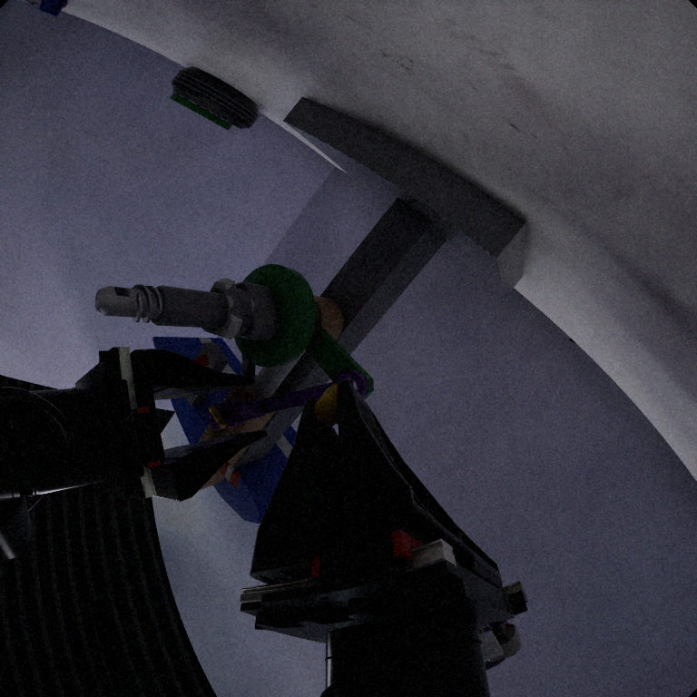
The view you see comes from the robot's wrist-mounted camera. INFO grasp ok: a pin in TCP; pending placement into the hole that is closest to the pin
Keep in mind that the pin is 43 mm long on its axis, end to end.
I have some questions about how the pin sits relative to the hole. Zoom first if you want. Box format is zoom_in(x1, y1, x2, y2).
zoom_in(280, 320, 380, 420)
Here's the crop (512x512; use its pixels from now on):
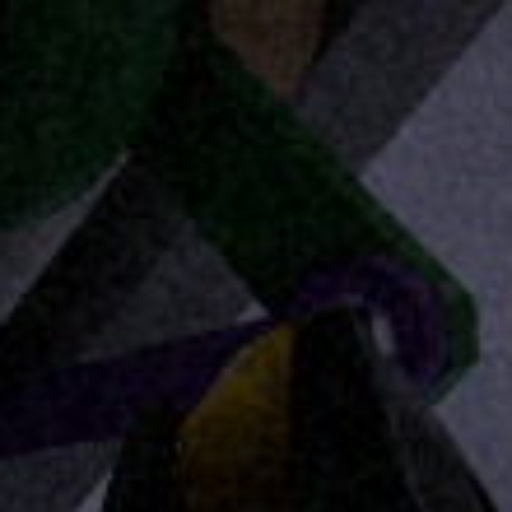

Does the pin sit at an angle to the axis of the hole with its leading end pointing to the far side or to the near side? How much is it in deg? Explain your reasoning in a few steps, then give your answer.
Leading end at (346, 316)
30 mm back along its center line: (281, 418)
If it were straight, that would be at (196, 341)
The difference has a component of 59.1 px to the near side
At about 8.82 px/mm, that's 59.1 / 8.82 = 6.7 mm
Its back end leans asin(6.7 / 30) = 13° that way, so its leading end points to the far side
Final answer: far side, 13 degrees

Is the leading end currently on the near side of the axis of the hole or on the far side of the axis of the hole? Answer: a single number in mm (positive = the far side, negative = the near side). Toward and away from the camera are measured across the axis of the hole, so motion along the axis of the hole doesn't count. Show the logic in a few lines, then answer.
Leading end at (346, 316), hole at (352, 341)
Gap along the axis ≈ 2.3 mm
Pushed straight in, it lands at (355, 315)
Its miss has a component of 8.2 px to the near side
Scale that way ≈ 7.83 px/mm
Offset = 8.2 / 7.83 = 1.0 mm
Final answer: -1.0

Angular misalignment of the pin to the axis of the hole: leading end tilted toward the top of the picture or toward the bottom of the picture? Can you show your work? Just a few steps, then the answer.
Leading end at (346, 316)
30 mm back along its center line: (281, 418)
If it were straight, that would be at (196, 341)
The difference has a component of 90.4 px toward the bottom of the picture
At about 10.49 px/mm, that's 90.4 / 10.49 = 8.6 mm
Its back end leans asin(8.6 / 30) = 17° that way, so its leading end points toward the top of the picture
Final answer: up
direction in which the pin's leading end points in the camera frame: [0.20, -0.23, 0.95]
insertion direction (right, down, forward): [0.48, 0.01, 0.88]
